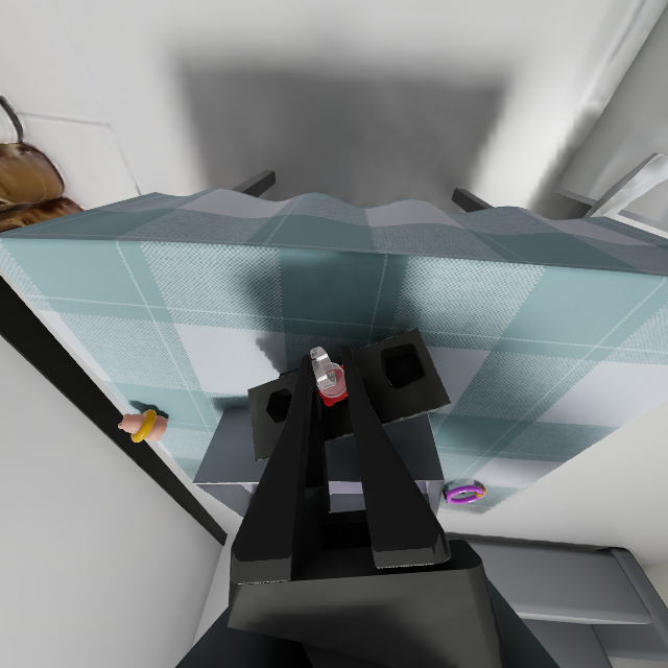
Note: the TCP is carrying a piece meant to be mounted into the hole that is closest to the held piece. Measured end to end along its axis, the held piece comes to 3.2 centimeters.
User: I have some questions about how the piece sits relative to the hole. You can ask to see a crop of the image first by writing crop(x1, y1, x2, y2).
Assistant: crop(290, 340, 400, 450)
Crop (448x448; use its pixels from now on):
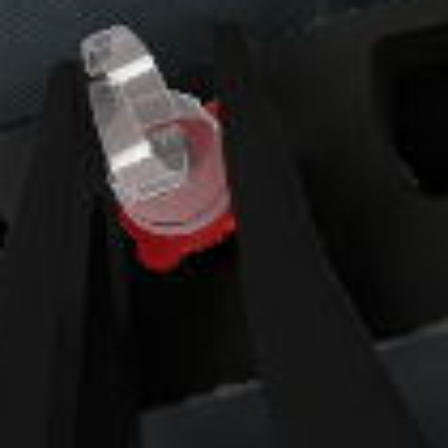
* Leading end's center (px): (188, 184)
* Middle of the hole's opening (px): (194, 187)
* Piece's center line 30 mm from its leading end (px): (108, 79)
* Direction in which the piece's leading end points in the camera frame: [0.31, 0.55, 0.78]
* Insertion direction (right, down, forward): [0.33, 0.32, 0.89]
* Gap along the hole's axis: 3 mm
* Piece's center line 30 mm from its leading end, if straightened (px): (101, 147)
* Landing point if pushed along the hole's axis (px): (196, 187)

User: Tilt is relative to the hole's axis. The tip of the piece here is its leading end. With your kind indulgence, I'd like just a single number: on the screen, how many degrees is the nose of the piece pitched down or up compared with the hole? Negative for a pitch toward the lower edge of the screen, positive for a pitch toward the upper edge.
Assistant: -14°

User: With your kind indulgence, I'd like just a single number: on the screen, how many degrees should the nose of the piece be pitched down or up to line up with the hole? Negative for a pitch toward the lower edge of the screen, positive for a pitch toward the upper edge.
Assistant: +14°

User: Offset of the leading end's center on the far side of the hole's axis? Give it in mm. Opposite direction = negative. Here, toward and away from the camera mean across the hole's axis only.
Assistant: 0

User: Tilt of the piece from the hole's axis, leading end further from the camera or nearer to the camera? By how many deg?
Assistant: Nearer, 6°

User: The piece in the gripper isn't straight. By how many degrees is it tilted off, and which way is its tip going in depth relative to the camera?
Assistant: 6°, tip toward the camera
